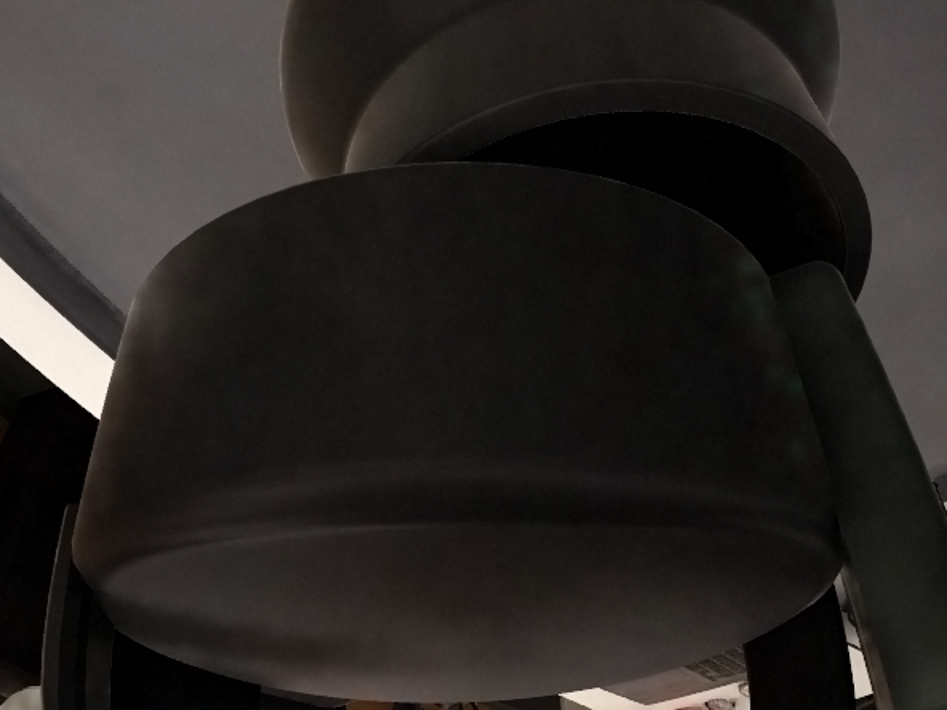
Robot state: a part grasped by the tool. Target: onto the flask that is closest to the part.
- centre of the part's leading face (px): (456, 395)
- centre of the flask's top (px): (608, 316)
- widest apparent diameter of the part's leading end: 652 px
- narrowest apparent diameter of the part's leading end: 359 px
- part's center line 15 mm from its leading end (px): (463, 547)
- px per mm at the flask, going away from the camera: 6.9
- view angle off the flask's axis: 50°
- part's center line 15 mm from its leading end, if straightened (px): (458, 541)
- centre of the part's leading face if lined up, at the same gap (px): (616, 360)
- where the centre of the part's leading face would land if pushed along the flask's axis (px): (455, 352)

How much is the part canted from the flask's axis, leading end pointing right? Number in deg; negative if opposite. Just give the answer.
-1

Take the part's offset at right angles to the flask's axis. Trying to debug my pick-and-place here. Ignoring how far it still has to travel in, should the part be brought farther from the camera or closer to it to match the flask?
Closer

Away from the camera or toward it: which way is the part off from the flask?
away

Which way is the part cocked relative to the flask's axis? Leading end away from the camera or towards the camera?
towards

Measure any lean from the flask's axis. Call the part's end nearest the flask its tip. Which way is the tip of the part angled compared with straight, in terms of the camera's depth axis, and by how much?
Toward the camera, 5°
